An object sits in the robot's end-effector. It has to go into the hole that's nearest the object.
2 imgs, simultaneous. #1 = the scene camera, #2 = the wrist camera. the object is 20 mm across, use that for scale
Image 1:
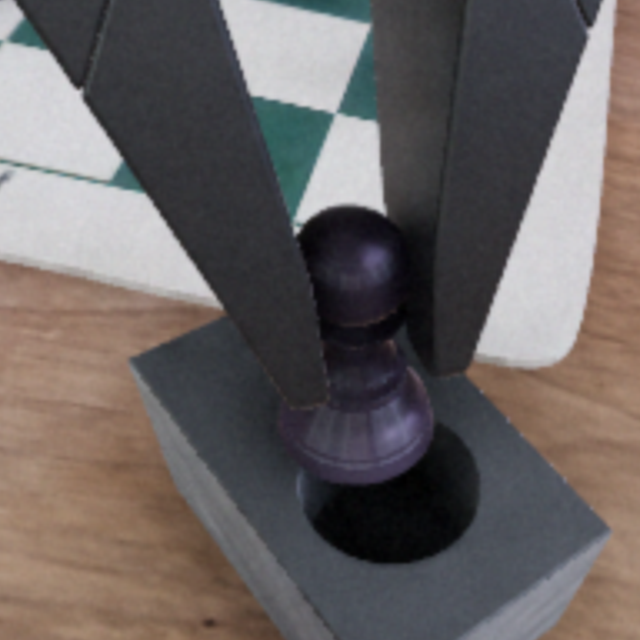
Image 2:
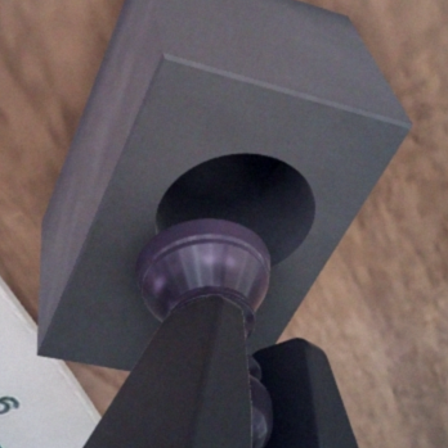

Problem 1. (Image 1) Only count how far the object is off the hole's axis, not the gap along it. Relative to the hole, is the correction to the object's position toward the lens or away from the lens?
Toward the lens

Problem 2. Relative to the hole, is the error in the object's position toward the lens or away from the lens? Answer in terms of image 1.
Away from the lens

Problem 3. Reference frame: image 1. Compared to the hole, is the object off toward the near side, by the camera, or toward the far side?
Toward the far side, 8.4 mm.

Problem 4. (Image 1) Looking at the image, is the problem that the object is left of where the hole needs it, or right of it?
It's left of it.

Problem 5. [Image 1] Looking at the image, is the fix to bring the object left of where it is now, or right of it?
The fix is to bring it right.

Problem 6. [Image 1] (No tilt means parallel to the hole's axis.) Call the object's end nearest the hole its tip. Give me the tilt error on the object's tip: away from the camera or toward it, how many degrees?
Toward the camera, 3°
